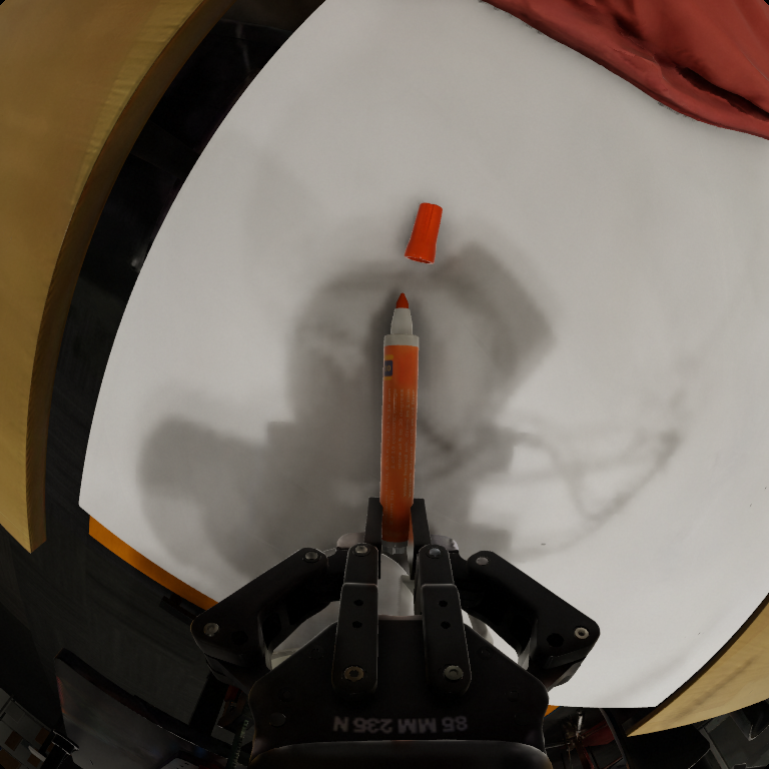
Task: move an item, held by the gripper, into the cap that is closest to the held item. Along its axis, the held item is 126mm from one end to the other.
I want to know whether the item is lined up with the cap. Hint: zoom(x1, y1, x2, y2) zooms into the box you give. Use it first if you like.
zoom(350, 220, 470, 340)
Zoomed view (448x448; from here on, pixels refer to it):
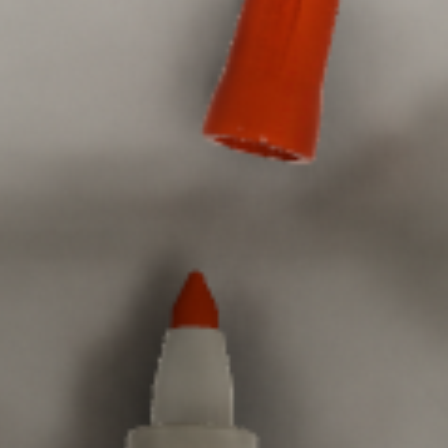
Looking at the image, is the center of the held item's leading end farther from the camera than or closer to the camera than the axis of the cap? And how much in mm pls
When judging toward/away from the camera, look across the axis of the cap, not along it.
Can't tell exactly from this view: probably between 9.0 mm closer and 7.0 mm farther. I'd look again from closer, or from another side.
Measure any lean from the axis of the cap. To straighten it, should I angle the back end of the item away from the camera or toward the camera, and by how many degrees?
Away from the camera, 15 degrees
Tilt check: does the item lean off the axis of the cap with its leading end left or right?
left
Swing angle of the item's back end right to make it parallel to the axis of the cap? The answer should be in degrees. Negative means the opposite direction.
-12
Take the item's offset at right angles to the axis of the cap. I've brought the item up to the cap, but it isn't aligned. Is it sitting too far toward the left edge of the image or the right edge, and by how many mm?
The left edge, 4.0 mm
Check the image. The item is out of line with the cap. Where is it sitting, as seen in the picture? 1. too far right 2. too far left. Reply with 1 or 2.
2
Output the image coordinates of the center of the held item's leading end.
(195, 269)
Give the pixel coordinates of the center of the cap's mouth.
(256, 149)
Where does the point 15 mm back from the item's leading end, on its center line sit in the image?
(193, 382)
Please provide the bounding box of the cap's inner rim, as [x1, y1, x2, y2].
[213, 137, 299, 160]
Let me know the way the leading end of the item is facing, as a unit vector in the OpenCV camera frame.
[0.03, -1.00, 0.04]
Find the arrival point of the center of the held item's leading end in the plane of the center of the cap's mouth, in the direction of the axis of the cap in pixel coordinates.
(225, 144)
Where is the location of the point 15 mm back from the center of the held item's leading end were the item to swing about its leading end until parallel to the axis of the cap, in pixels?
(169, 381)
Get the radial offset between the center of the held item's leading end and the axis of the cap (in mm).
4.6
